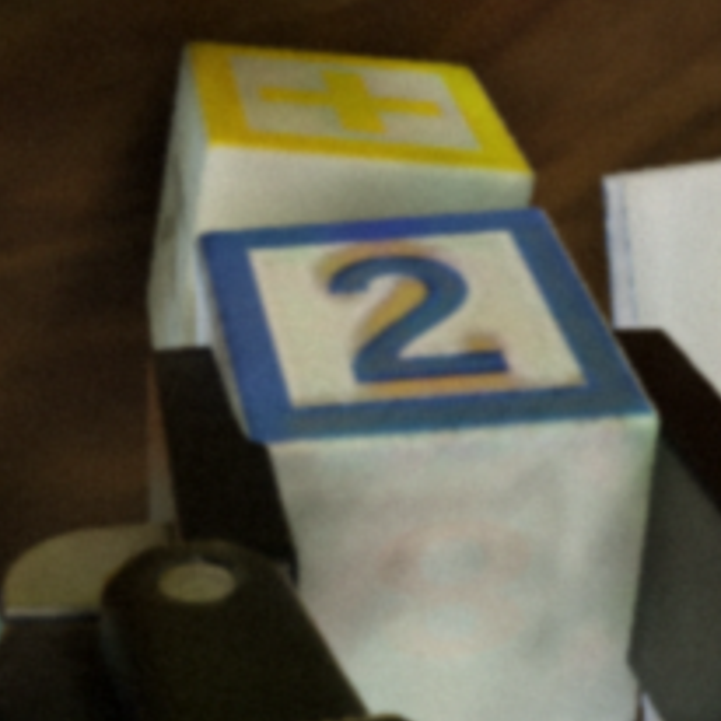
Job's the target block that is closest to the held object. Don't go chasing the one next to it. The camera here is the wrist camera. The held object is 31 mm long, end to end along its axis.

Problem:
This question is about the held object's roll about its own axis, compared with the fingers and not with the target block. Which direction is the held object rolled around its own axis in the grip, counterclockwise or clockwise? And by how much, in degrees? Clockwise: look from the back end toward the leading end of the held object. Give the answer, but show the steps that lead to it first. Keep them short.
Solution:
Across its leading end, its midline runs from (197, 377) to (538, 348)
Square in the fingers, that would run from (197, 370) to (537, 355)
So it's rolled about 3° counterclockwise
Final answer: Counterclockwise, 3 degrees
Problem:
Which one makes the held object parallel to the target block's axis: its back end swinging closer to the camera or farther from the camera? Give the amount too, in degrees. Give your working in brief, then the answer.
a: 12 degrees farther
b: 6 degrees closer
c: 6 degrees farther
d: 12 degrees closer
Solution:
If it were straight, the held object would be seen about 30° from end-on
It's seen about 36° from end-on
Its back end leans 36 - 30 = 6° farther from the camera, so its leading end points closer to the camera
Final answer: b
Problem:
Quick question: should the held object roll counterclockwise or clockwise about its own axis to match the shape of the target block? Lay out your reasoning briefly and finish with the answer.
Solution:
Across its leading end, its midline runs from (197, 377) to (538, 348)
Matched to the target block, that would run from (199, 352) to (534, 373)
So it's rolled about 10° counterclockwise
Final answer: Clockwise
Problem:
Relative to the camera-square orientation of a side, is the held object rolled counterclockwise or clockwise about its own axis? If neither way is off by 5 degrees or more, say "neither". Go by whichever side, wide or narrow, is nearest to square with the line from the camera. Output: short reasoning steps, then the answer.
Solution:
Across its leading end, its midline runs from (197, 377) to (538, 348)
Square to the camera, that would run from (205, 413) to (533, 311)
So it's rolled about 15° clockwise
Final answer: Clockwise
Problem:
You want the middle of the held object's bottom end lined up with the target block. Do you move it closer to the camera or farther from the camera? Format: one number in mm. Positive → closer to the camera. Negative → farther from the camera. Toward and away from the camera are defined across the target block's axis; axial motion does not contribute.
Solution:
+2.3
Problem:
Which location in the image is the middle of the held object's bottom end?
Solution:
(368, 362)
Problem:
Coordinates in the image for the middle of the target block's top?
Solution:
(345, 308)
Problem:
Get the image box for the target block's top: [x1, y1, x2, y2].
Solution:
[161, 141, 539, 465]
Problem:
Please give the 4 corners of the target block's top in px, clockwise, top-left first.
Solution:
(203, 141), (539, 171), (479, 465), (161, 439)
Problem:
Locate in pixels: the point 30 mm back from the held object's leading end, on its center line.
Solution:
(444, 593)
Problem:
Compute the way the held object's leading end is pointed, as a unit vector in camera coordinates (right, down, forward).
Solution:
[-0.05, -0.44, 0.90]
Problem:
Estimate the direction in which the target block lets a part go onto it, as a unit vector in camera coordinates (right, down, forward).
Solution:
[-0.02, -0.35, 0.94]
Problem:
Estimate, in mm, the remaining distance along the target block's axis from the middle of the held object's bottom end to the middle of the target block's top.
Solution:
6.3 mm
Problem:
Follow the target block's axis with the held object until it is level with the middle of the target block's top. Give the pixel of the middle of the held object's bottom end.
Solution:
(356, 328)
